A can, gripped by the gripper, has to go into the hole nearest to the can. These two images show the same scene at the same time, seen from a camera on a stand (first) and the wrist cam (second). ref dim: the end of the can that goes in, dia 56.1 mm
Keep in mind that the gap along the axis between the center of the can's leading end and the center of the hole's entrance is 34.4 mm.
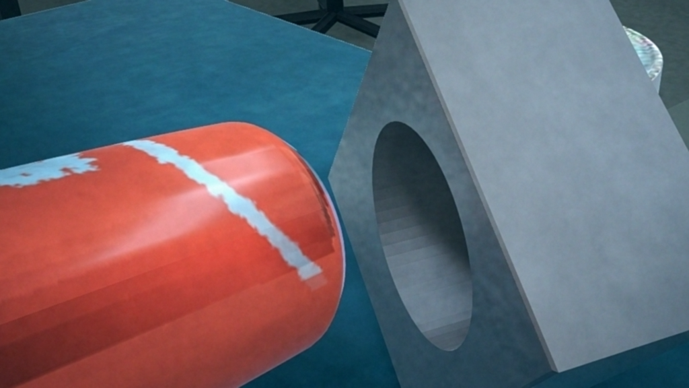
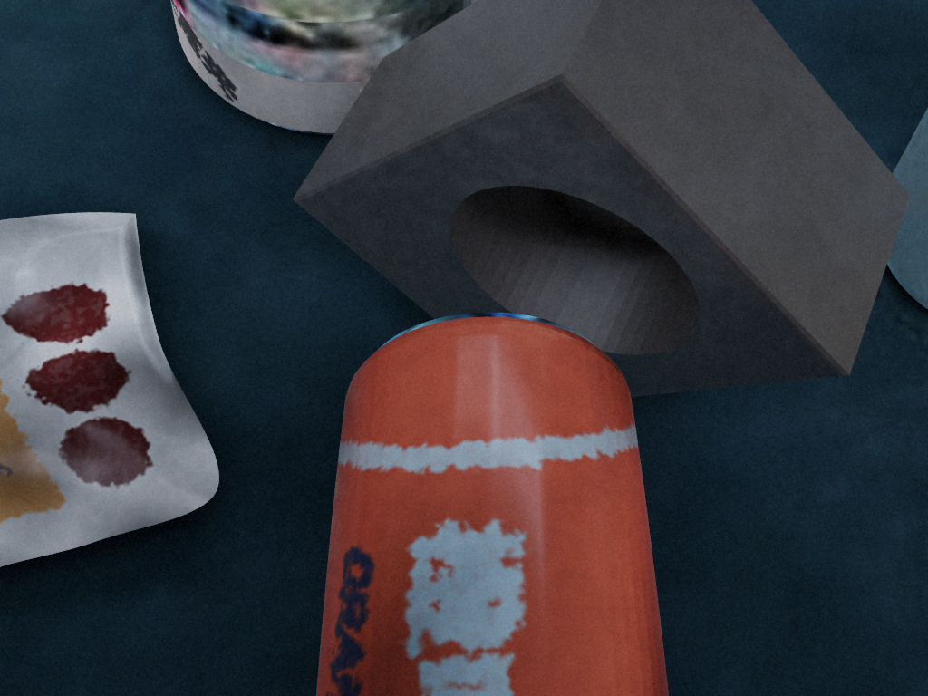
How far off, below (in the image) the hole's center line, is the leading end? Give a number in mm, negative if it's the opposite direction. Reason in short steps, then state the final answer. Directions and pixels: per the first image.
Leading end at (272, 233), hole at (416, 236)
Gap along the axis ≈ 34.4 mm
Pushed straight in, it lands at (408, 199)
Its miss has a component of 37.5 px up in the image
Scale that way ≈ 4.13 px/mm
Offset = 37.5 / 4.13 = 9.1 mm
Answer: -9.1
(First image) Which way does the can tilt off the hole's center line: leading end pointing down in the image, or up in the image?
up
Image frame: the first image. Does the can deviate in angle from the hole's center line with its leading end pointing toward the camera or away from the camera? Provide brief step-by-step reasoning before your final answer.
If it were straight, the can would be seen about 79° from end-on
It's seen about 54° from end-on
Its rear end leans 79 - 54 = 25° toward the camera, so its leading end points away from the camera
Answer: away
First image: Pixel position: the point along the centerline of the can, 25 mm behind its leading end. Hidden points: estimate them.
(182, 266)
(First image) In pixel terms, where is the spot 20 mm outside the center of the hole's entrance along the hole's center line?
(339, 256)
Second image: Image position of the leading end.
(487, 385)
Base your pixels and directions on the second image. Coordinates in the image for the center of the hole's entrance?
(570, 276)
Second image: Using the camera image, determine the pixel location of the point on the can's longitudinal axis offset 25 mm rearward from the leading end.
(489, 501)
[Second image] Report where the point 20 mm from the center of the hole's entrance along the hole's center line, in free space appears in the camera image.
(533, 352)
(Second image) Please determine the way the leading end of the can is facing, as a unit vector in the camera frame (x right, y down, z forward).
[0.00, -0.82, 0.57]
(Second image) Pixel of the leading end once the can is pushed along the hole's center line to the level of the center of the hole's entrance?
(555, 249)
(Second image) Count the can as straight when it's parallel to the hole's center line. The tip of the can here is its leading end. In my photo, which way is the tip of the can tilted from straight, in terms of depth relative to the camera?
Away from the camera
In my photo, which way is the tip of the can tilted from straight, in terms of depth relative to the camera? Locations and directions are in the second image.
Away from the camera
